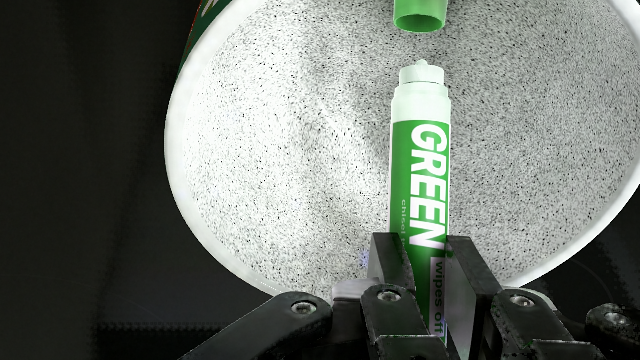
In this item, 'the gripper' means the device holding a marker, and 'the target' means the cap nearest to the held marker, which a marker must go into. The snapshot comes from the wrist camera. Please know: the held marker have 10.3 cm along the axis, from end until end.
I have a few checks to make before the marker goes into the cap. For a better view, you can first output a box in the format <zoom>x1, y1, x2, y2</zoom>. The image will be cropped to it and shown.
<zoom>300, 0, 550, 250</zoom>
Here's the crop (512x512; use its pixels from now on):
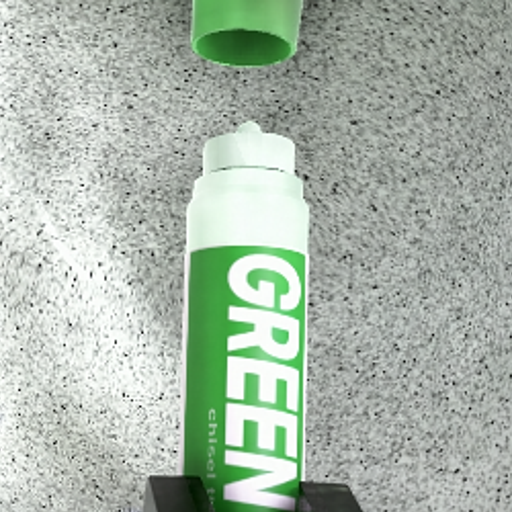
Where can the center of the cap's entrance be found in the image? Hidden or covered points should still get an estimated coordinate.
(243, 48)
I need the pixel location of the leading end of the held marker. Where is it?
(249, 122)
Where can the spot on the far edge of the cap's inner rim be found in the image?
(241, 65)
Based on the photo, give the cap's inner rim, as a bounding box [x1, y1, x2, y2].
[195, 29, 291, 65]
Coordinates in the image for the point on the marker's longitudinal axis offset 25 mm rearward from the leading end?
(245, 285)
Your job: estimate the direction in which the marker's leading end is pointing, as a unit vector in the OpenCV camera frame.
[0.05, -0.99, 0.12]
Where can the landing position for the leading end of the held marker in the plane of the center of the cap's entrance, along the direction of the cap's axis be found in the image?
(255, 48)
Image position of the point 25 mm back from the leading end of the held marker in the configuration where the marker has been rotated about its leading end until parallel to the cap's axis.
(234, 285)
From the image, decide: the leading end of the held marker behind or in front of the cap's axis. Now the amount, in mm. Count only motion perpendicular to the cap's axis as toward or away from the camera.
In front, 0.2 mm
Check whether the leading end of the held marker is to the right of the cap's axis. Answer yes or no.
Yes
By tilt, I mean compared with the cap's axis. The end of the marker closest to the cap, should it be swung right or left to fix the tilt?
It should be swung right.
